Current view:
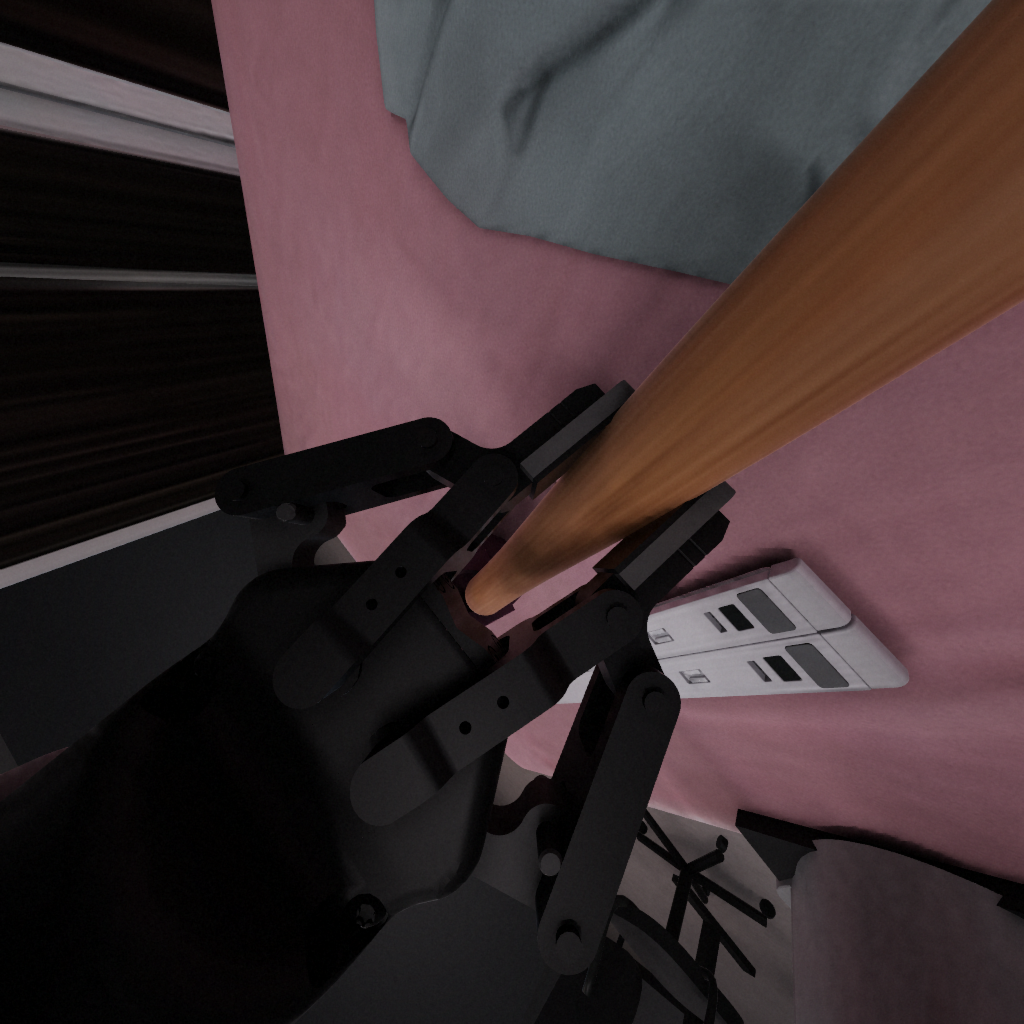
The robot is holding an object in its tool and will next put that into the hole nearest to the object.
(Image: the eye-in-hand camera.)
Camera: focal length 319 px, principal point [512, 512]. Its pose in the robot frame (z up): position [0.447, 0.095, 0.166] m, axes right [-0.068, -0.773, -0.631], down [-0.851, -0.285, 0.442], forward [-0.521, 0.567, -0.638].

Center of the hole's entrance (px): [470, 590]
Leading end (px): [484, 595]
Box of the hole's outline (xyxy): [448, 569, 490, 612]
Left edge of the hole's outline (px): [448, 589]
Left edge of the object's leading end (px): [464, 593]
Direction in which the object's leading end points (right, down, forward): [-0.36, 0.45, 0.82]
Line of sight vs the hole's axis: 13 degrees
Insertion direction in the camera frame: [-0.27, 0.38, 0.88]
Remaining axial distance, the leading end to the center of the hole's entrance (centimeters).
Can't tell exactly from nearly end-on: probably 0 to 2.2 cm. A look from the side would settle it.
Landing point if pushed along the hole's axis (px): [483, 596]
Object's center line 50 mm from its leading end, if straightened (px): [503, 581]
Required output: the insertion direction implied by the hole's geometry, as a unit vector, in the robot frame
[-0.76, 0.61, -0.22]
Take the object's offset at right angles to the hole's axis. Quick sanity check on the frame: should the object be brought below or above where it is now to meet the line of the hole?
Above
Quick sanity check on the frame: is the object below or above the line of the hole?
Below
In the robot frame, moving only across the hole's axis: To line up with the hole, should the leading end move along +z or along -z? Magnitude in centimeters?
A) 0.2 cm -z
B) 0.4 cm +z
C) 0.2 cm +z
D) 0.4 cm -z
B
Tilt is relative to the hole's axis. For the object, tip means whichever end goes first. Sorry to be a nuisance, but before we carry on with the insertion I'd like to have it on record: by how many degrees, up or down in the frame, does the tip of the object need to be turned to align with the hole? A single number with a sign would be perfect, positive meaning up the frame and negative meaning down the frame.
+5°
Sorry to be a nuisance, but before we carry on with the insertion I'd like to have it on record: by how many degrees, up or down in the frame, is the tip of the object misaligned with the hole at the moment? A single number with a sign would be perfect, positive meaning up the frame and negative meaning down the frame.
-5°
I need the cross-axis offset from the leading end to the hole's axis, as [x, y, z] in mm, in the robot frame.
[4.6, 7.3, 4.2]
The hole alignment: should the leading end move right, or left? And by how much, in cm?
Left, 0.9 cm
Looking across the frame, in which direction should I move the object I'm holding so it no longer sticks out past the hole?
To the left.
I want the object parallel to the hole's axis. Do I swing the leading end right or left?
Right
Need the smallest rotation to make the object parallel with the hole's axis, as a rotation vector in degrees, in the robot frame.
[-4, -6, 0]
